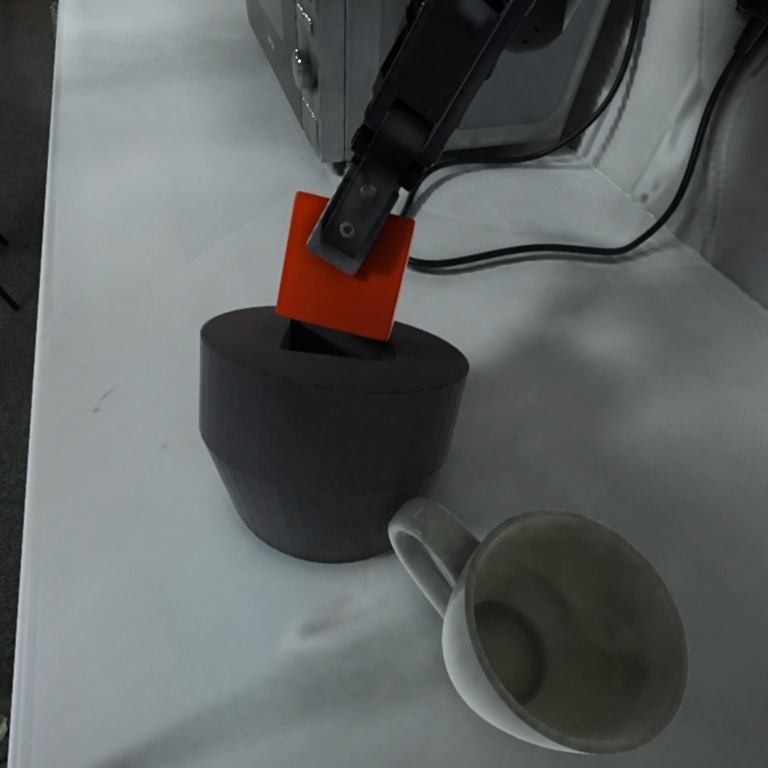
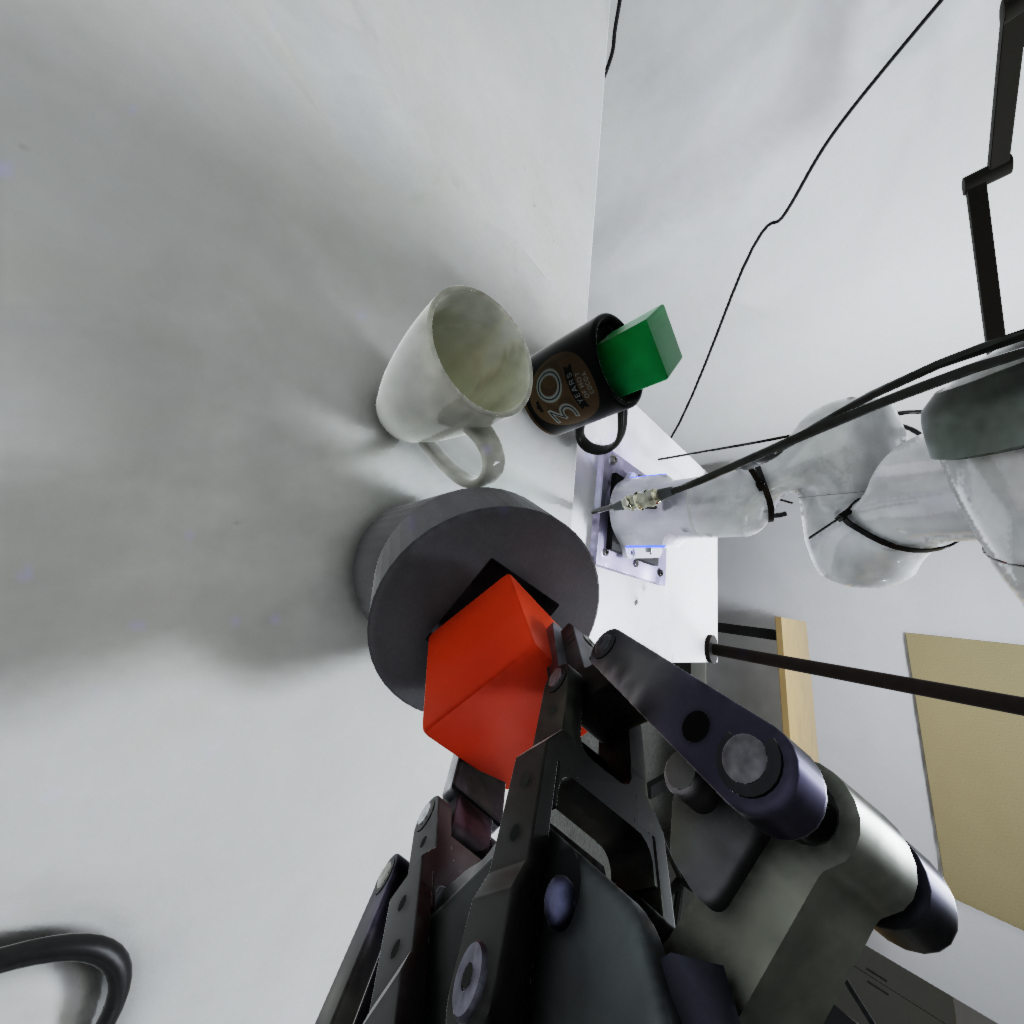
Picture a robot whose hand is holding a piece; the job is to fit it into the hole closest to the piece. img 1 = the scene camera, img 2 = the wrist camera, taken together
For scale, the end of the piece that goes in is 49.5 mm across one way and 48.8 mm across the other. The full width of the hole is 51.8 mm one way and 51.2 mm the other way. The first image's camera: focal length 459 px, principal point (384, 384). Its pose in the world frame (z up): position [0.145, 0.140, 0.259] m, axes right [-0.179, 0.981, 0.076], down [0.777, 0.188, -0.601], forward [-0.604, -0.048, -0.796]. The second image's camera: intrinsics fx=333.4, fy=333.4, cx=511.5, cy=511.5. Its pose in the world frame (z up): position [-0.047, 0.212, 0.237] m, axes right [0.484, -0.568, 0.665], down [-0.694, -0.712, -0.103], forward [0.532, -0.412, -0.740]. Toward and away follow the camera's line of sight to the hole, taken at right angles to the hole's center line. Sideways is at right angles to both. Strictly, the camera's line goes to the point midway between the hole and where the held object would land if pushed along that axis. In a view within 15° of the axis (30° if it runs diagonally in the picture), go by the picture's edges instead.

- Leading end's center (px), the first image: (339, 322)
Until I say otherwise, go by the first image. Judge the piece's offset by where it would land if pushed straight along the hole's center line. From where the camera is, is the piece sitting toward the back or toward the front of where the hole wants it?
back
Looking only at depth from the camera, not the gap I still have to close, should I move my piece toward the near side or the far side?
Toward the near side.
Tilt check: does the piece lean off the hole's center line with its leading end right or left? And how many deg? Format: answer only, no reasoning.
5 deg left
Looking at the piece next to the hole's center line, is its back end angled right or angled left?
Right
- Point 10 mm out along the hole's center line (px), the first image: (343, 318)
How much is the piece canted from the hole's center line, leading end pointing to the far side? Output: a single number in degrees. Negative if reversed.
-7
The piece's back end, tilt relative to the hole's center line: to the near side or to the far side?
Far side
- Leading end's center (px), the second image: (499, 633)
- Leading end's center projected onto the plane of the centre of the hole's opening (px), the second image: (495, 625)
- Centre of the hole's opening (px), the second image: (496, 621)
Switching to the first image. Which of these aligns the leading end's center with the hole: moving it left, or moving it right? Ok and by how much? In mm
1.3 mm right
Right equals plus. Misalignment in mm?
-1.3 mm
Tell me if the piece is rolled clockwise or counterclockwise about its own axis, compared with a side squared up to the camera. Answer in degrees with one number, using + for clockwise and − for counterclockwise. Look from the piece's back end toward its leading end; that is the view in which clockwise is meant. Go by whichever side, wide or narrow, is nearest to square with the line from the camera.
7
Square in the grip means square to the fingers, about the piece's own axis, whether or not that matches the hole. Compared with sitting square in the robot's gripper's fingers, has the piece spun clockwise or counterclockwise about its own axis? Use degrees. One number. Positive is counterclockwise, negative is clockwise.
-11
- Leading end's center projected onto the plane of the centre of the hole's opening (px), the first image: (337, 337)
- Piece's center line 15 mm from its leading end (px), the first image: (346, 290)
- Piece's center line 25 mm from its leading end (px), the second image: (508, 671)
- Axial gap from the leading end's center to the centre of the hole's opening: 7.4 mm
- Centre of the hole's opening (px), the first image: (340, 338)
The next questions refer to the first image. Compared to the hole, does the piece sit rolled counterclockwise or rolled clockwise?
Clockwise
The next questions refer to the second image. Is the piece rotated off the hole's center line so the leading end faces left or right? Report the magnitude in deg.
8 deg right
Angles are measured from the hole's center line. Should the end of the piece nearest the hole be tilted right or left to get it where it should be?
left
